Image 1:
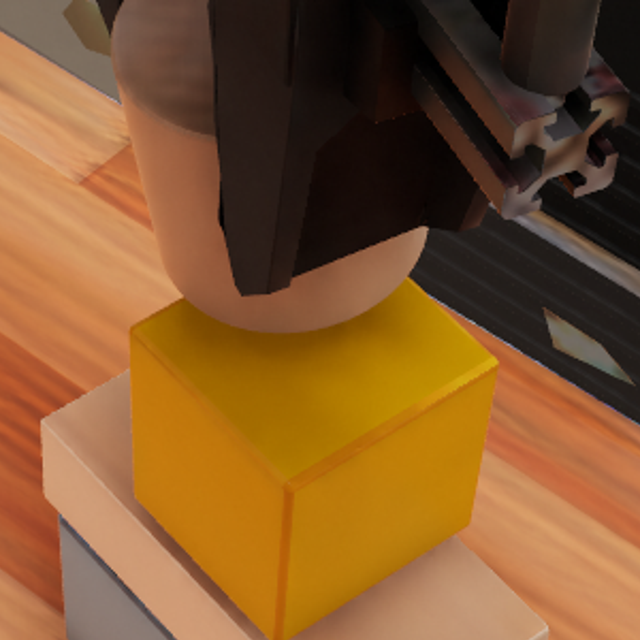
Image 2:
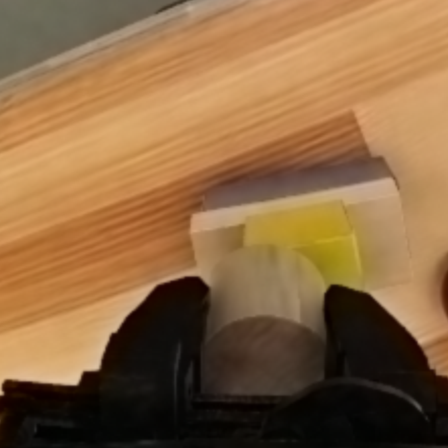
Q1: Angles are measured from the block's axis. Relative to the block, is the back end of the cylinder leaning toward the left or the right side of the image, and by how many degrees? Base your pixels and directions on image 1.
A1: Toward the left side, 8 degrees

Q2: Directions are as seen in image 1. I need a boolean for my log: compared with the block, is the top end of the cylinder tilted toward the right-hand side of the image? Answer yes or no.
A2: no

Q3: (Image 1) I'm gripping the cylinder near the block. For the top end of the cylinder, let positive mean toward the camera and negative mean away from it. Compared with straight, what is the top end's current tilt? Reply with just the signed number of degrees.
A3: 5

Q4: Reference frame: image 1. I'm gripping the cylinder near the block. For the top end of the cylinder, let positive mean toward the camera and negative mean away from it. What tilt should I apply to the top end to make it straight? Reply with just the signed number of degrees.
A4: -5

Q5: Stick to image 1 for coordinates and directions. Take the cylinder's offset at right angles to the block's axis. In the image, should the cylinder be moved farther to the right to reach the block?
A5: Yes

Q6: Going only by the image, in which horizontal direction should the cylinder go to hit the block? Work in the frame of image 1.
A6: Rightward

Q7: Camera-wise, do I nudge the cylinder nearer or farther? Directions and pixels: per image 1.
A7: nearer

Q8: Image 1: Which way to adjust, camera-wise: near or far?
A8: Near.
